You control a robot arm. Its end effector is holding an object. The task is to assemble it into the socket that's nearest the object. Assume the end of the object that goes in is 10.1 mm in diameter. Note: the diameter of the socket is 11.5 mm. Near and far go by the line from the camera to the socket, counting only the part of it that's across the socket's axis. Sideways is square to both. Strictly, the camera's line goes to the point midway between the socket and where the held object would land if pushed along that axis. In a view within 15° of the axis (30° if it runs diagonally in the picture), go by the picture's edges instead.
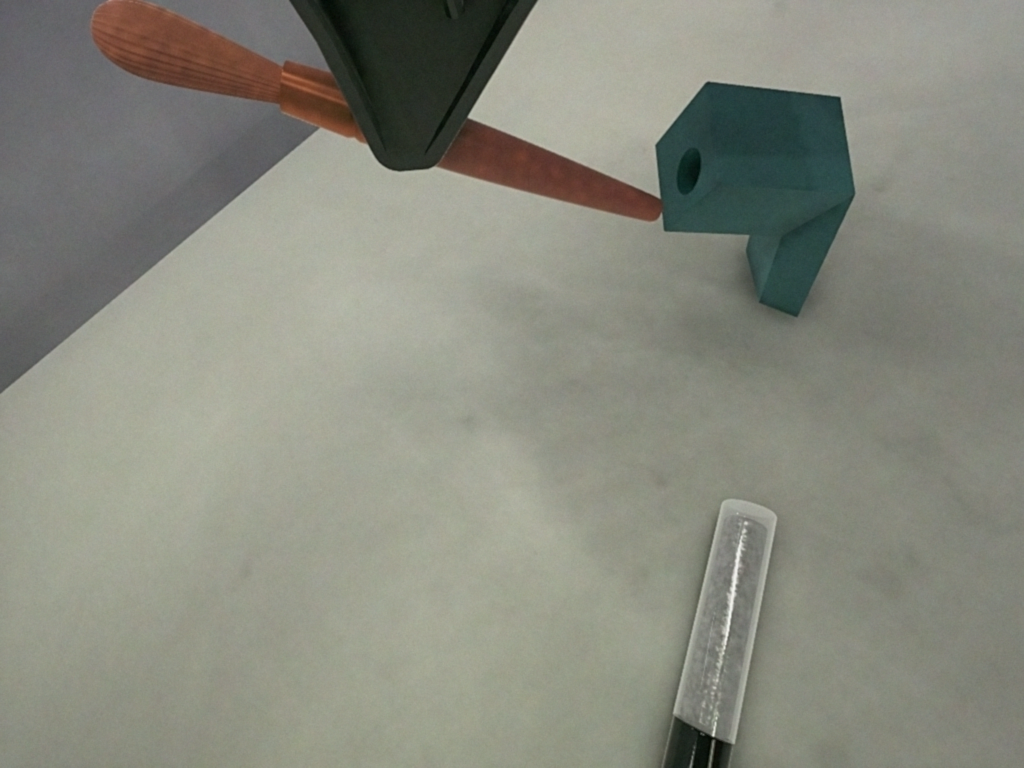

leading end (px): (658, 211)
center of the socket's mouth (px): (688, 171)
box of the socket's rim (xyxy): [676, 147, 701, 194]
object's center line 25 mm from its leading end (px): (576, 184)
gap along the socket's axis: 0.0068 m
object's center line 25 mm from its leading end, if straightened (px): (570, 207)
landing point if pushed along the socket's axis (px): (681, 213)
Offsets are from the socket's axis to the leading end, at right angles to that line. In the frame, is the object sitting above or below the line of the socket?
Below
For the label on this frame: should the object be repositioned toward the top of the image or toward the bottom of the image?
Top
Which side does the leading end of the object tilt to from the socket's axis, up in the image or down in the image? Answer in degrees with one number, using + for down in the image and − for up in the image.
13.0
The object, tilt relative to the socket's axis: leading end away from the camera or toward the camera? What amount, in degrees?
3.0° away
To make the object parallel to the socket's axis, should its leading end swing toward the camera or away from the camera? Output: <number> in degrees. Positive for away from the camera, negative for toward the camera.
-3.0
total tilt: 13.3°
